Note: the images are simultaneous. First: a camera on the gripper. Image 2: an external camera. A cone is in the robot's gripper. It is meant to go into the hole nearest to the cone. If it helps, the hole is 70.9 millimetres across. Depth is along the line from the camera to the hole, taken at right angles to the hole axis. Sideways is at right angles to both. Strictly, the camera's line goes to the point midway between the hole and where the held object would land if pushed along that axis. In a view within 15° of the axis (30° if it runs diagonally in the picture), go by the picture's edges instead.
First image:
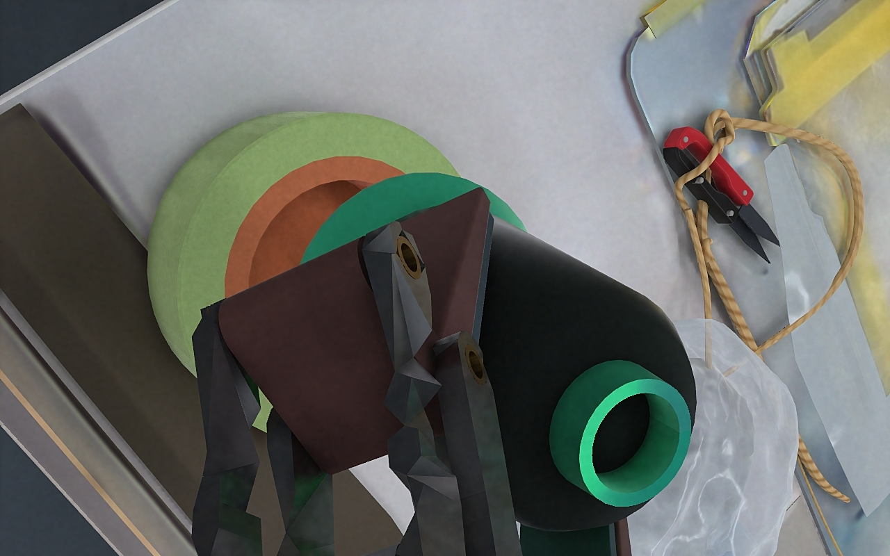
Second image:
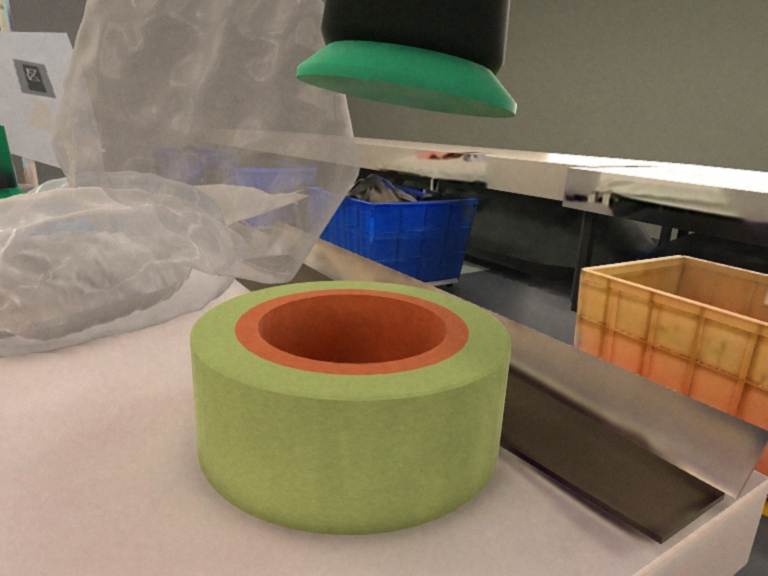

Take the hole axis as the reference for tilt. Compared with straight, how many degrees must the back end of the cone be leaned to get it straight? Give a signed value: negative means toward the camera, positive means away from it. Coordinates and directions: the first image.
+6°

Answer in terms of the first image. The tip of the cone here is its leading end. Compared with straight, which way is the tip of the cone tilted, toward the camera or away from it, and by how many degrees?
Away from the camera, 6°

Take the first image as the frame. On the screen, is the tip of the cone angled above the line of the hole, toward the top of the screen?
Yes

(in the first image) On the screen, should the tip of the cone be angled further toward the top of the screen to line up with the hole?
No

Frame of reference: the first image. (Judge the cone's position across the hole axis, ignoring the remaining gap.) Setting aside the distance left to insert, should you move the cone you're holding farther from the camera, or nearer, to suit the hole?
Farther

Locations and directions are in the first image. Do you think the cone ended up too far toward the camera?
Yes

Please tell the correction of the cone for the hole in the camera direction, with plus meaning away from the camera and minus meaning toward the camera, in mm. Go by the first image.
+17 mm

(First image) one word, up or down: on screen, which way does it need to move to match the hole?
down

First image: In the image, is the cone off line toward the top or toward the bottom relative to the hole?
Toward the top

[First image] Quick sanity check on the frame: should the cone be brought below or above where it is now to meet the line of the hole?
Below
